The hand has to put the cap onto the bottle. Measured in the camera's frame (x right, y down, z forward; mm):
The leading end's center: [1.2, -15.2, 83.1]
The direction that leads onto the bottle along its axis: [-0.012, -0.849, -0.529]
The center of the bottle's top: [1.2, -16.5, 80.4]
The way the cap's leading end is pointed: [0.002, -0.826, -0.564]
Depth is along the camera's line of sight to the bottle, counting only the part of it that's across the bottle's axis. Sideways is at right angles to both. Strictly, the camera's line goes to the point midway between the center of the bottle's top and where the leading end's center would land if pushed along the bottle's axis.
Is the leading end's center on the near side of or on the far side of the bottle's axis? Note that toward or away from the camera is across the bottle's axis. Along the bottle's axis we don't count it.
far side

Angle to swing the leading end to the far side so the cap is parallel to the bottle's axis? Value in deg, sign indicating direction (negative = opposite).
2

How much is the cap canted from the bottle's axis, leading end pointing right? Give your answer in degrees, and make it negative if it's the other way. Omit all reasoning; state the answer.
1
